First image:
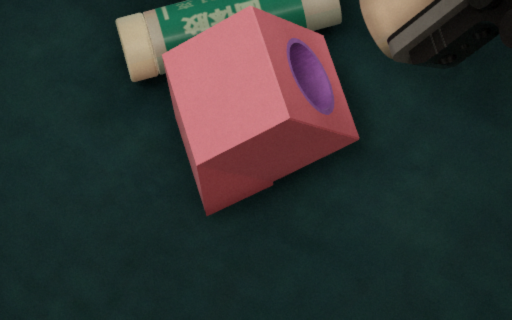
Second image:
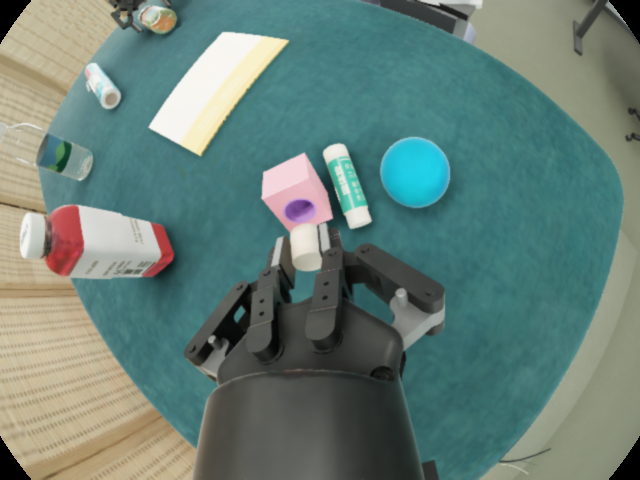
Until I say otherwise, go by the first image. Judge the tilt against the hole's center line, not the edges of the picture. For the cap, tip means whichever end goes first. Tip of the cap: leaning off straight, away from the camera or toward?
Toward

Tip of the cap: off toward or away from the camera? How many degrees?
Toward, 2°

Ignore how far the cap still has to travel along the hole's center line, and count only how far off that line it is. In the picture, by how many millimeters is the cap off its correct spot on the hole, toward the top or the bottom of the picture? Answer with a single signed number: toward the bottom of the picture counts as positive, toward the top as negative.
-4.7 mm
